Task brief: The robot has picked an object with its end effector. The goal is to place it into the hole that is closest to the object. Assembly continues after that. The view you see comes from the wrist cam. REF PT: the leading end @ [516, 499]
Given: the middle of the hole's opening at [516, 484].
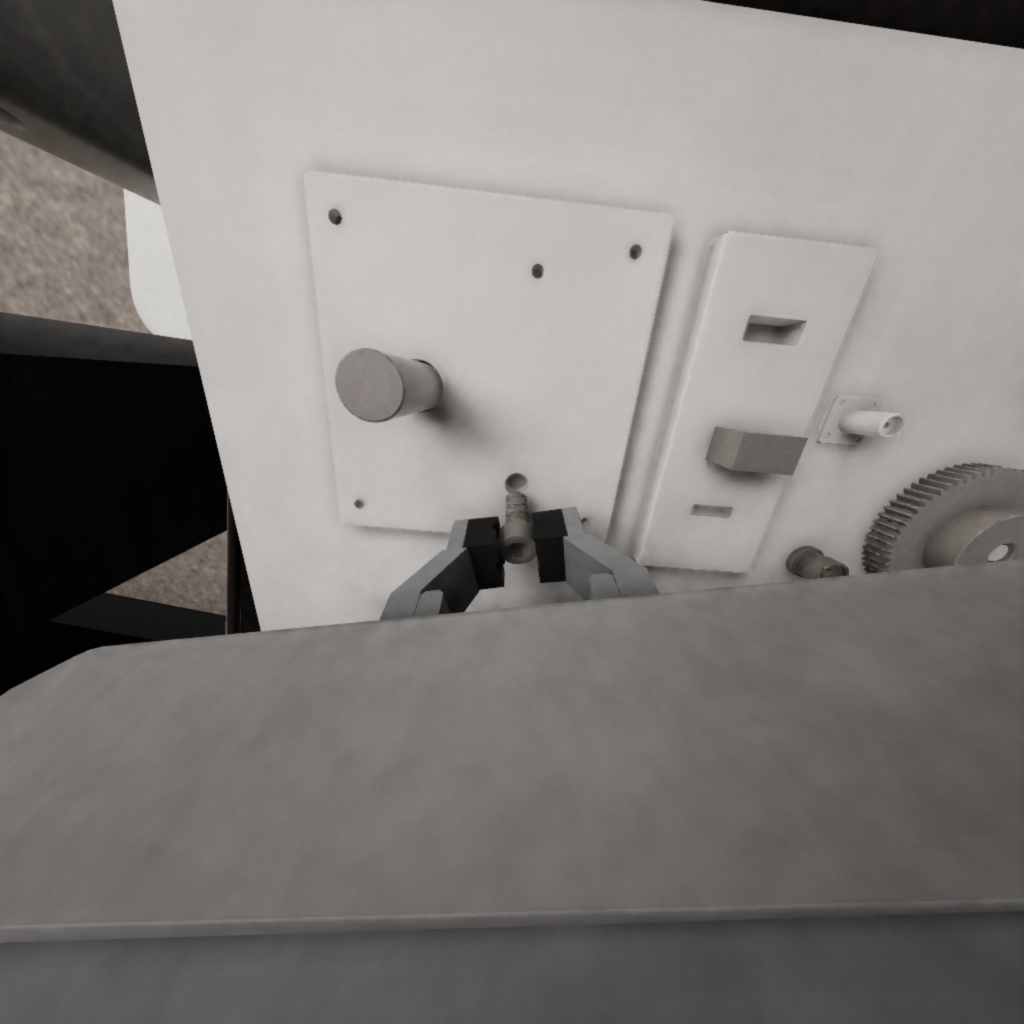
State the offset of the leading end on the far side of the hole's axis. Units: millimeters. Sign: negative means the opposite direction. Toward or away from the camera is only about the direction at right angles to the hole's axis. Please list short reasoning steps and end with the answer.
Leading end at [516, 499], hole at [516, 484]
Gap along the axis ≈ 2.5 mm
Pushed straight in, it lands at [516, 497]
Its miss has a component of 12.5 px away from the camera
Scale that way ≈ 2.44 px/mm
Offset = 12.5 / 2.44 = 5.1 mm
=> 5.1
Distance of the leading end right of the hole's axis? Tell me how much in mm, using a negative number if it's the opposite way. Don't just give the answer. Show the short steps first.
Leading end at [516, 499], hole at [516, 484]
Gap along the axis ≈ 2.5 mm
Pushed straight in, it lands at [516, 497]
Its miss has a component of 1.5 px left
Scale that way ≈ 2.56 px/mm
Offset = 1.5 / 2.56 = 0.6 mm
=> -0.6
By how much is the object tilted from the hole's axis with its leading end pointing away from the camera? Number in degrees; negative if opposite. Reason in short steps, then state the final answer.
Leading end at [516, 499]
20 mm back along its center line: [517, 533]
If it were straight, that would be at [517, 519]
The difference has a component of 14.9 px away from the camera
At about 2.75 px/mm, that's 14.9 / 2.75 = 5.4 mm
Its back end leans asin(5.4 / 20) = 16° that way, so its leading end points towards the camera
=> -16
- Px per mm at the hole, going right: 2.6
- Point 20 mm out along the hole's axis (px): [518, 501]
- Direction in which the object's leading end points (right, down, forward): [-0.01, -0.60, 0.80]
